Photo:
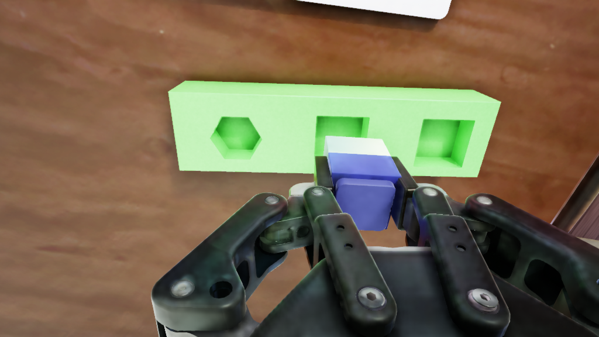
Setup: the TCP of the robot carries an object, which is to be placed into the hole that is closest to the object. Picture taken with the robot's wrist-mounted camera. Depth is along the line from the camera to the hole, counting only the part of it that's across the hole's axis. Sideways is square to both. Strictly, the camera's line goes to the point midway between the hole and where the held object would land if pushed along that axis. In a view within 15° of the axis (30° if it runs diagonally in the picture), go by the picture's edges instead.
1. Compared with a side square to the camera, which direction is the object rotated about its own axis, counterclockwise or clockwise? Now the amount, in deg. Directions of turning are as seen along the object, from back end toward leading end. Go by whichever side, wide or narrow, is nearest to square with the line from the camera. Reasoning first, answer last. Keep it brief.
Across its leading end, its midline runs from (322, 160) to (376, 163)
Square to the camera, that would run from (323, 169) to (376, 154)
So it's rolled about 22° clockwise
Final answer: clockwise, 22°

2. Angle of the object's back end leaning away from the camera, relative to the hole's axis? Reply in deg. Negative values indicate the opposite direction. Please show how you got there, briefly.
If it were straight, the object would be seen about 27° from end-on
It's seen about 31° from end-on
Its back end leans 31 - 27 = 4° away from the camera, so its leading end points toward the camera
Final answer: 4

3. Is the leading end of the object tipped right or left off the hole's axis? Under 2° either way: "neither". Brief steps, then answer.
Leading end at (349, 161)
30 mm back along its center line: (358, 191)
If it were straight, that would be at (359, 187)
The difference has a component of 2.9 px left
At about 2.04 px/mm, that's 2.9 / 2.04 = 1.4 mm
Its back end leans asin(1.4 / 30) = 3° that way, so its leading end points right
Final answer: right
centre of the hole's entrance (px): (340, 141)
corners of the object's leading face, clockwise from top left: (325, 135), (382, 138), (371, 186), (319, 183)
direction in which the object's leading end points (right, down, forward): [0.00, -0.51, 0.86]
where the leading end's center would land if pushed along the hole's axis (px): (341, 141)
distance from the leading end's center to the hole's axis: 0.7 mm
